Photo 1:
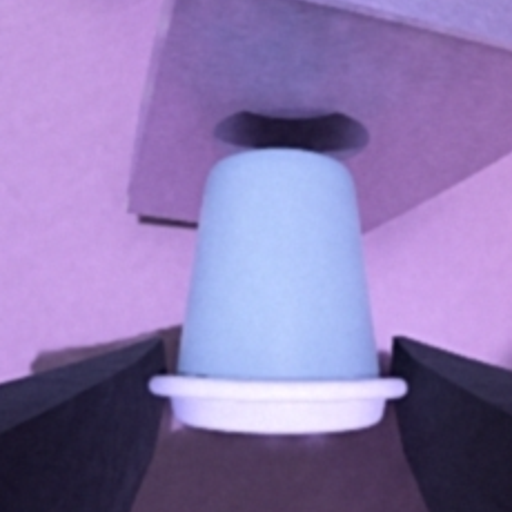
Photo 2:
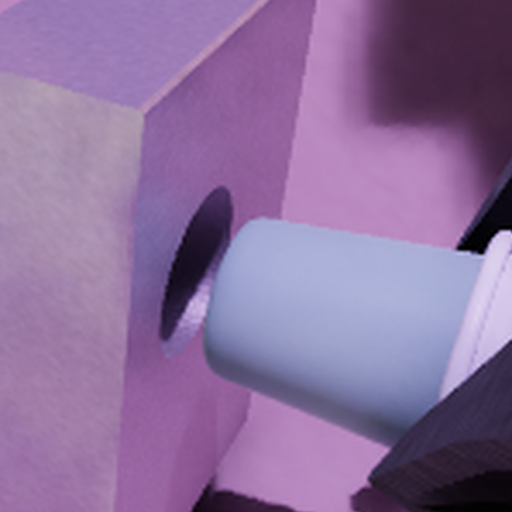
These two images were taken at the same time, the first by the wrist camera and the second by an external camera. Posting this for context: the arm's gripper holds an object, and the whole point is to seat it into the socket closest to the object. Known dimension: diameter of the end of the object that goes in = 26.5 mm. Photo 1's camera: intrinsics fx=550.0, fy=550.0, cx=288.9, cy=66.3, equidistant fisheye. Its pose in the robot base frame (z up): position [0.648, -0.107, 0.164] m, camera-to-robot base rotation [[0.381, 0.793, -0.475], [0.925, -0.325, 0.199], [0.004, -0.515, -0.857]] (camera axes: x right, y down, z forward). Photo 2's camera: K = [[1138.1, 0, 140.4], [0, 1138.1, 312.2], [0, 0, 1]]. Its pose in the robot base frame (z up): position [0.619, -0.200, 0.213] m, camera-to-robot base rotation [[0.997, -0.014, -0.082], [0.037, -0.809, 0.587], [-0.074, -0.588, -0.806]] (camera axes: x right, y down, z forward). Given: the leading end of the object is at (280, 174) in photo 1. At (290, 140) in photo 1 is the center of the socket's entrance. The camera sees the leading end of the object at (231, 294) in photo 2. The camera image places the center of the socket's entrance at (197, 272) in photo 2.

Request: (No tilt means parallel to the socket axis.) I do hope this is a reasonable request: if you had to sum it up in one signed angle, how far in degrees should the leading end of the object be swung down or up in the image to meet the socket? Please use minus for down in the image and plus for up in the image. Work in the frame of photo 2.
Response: +2°

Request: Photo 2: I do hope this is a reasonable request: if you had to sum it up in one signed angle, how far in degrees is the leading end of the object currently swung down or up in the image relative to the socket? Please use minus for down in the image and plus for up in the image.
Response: -2°

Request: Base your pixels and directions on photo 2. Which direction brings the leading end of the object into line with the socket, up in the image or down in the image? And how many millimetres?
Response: 1.6 mm up

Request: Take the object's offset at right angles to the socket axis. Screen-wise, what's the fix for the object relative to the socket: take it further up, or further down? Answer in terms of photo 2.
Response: Take it further up on the screen.

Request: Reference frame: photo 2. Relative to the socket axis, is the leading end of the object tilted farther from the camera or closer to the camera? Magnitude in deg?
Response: 1° farther
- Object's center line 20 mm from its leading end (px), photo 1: (278, 290)
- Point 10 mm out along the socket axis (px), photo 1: (289, 195)
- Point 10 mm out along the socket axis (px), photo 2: (258, 292)
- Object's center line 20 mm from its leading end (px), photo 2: (358, 331)
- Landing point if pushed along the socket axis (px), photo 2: (193, 282)
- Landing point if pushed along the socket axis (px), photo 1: (281, 141)

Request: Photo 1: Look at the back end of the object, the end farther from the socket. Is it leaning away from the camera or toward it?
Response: Toward it

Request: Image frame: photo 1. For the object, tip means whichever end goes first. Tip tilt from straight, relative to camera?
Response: 2° away from the camera.
